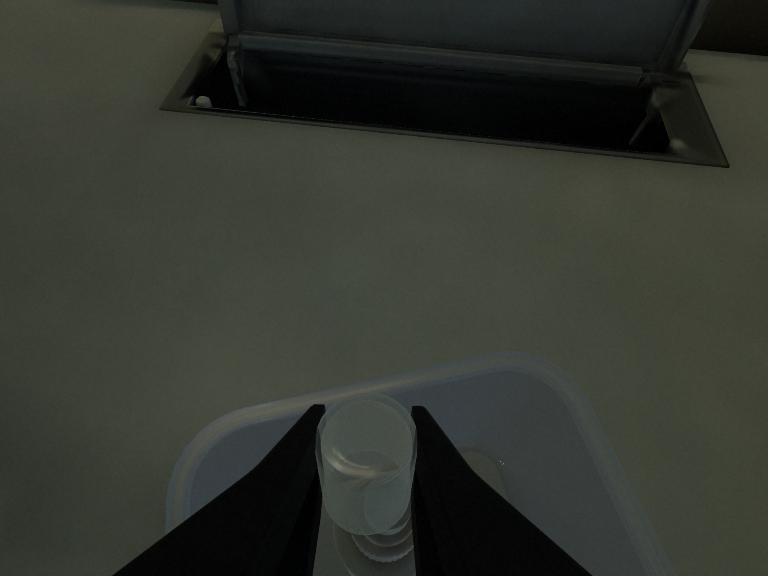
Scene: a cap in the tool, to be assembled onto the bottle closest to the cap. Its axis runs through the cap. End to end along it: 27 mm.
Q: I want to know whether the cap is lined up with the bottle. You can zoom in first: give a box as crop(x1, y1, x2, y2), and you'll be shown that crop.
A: crop(280, 400, 450, 570)
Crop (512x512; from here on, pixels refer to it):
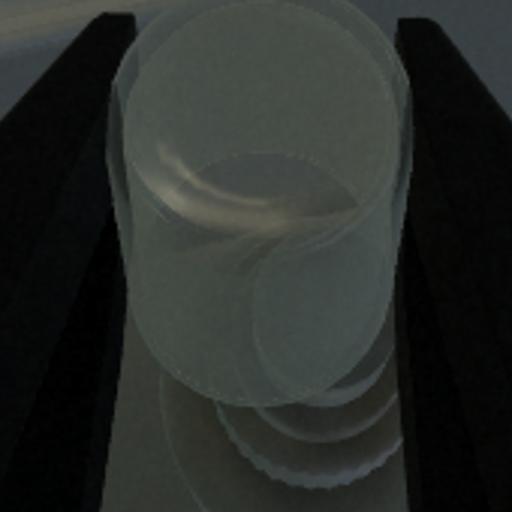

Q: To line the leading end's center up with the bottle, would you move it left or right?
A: Right

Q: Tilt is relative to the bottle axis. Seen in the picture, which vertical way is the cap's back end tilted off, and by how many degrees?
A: Up, 11°

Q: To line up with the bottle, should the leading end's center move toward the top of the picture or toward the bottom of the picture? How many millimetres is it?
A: 0.2 mm down
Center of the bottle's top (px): x=327, y=302
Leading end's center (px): x=260, y=267
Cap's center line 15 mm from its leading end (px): x=261, y=183
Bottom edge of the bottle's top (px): x=327, y=388
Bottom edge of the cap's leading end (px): x=257, y=410
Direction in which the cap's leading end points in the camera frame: [-0.03, 0.71, 0.70]

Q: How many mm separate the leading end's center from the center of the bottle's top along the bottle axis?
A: Hard to tell when looking along the axis: roughly 6 to 21 mm. A side view would help.
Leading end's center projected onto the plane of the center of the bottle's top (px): x=261, y=300
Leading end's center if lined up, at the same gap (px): x=333, y=270
